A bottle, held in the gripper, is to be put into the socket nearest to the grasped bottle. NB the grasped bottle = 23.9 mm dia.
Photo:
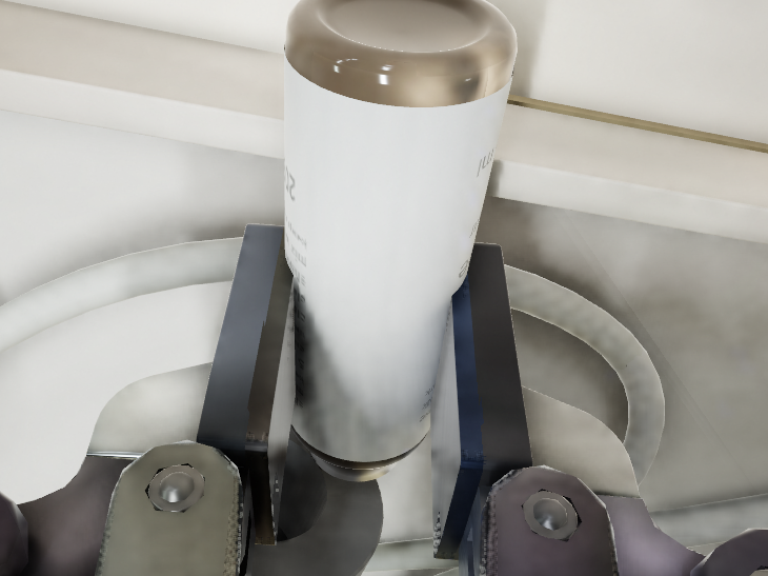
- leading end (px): [355, 443]
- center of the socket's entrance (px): [256, 480]
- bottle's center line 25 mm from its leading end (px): [367, 338]
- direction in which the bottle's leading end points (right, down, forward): [-0.06, 0.67, 0.74]
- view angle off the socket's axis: 42.3°

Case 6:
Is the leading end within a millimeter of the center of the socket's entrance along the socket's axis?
no
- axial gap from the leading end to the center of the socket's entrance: 12 mm
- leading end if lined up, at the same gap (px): [273, 434]
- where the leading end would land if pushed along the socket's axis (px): [334, 486]

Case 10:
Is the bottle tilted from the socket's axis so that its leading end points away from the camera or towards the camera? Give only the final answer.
away

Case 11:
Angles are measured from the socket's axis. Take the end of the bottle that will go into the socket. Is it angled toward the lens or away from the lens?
Away from the lens

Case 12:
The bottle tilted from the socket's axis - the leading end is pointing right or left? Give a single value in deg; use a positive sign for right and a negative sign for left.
12.4

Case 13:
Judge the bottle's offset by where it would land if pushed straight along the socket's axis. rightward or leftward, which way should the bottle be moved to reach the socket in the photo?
leftward

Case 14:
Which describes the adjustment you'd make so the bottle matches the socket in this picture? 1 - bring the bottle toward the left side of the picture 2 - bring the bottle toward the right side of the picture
1

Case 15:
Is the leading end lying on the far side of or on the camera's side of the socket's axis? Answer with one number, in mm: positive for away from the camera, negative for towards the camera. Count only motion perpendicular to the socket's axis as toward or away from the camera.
6

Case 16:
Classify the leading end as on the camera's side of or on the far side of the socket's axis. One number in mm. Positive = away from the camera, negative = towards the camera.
6
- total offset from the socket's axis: 15 mm
